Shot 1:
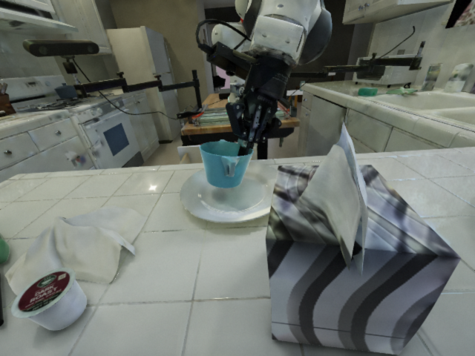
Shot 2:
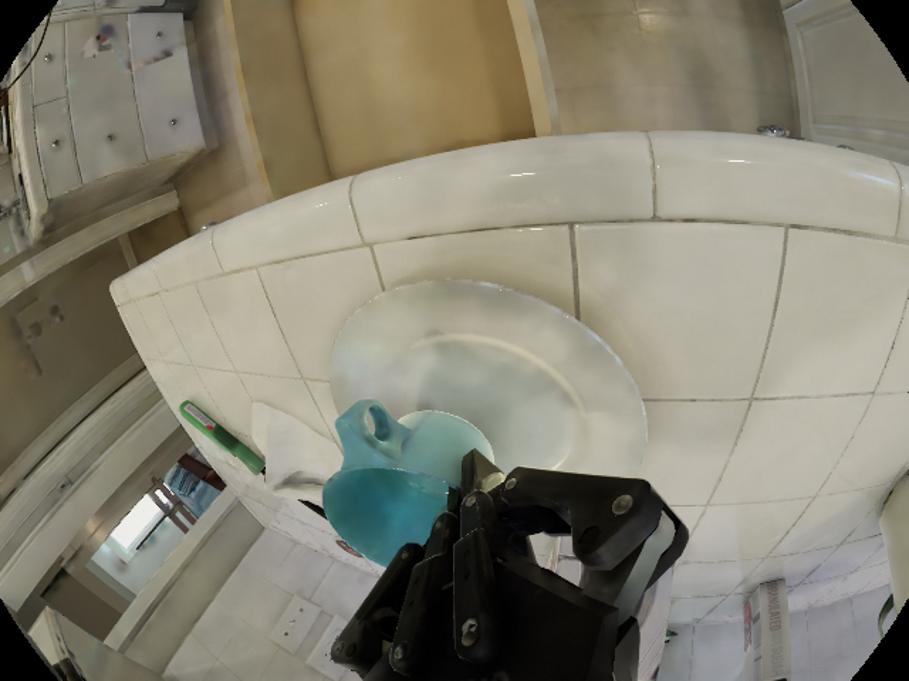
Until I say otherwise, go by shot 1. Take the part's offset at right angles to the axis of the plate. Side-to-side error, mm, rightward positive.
-18 mm
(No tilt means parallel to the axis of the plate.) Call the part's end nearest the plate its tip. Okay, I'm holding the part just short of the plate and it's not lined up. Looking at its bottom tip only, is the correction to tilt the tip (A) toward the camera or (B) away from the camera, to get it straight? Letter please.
B
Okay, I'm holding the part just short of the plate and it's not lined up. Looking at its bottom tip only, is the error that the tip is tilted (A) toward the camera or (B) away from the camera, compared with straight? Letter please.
A
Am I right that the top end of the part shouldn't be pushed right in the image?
Yes
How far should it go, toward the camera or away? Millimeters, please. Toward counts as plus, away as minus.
-2 mm
